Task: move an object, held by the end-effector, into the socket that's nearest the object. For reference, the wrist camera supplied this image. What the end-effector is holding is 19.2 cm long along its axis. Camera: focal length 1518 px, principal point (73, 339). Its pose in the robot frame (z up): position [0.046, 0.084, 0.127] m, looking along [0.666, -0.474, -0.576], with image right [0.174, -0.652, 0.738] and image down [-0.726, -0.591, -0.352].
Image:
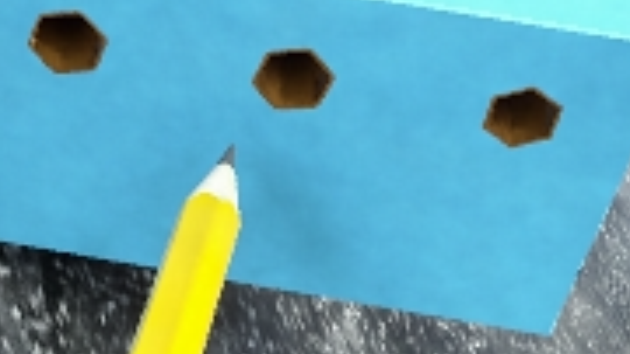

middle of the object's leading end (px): (232, 147)
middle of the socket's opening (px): (293, 80)
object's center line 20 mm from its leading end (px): (200, 245)
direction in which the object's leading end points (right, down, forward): [0.25, -0.63, 0.74]
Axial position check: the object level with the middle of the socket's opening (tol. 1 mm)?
no
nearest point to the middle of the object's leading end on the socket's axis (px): (289, 115)
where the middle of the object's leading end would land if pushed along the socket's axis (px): (237, 112)
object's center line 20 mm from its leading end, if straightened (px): (214, 265)
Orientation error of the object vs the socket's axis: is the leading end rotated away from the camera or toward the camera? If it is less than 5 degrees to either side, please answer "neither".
away
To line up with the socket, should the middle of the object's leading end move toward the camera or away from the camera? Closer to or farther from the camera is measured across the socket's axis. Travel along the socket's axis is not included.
toward
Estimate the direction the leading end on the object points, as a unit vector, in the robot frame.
[0.99, -0.14, -0.02]
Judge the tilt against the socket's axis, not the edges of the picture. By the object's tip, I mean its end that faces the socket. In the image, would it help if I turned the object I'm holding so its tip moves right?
No
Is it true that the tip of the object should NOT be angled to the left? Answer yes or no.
no
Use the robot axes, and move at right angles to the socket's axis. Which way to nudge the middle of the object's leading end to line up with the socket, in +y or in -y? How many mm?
+y, 0.2 mm
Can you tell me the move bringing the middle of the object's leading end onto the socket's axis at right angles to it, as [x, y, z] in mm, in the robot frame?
[0.0, 0.2, 8.3]
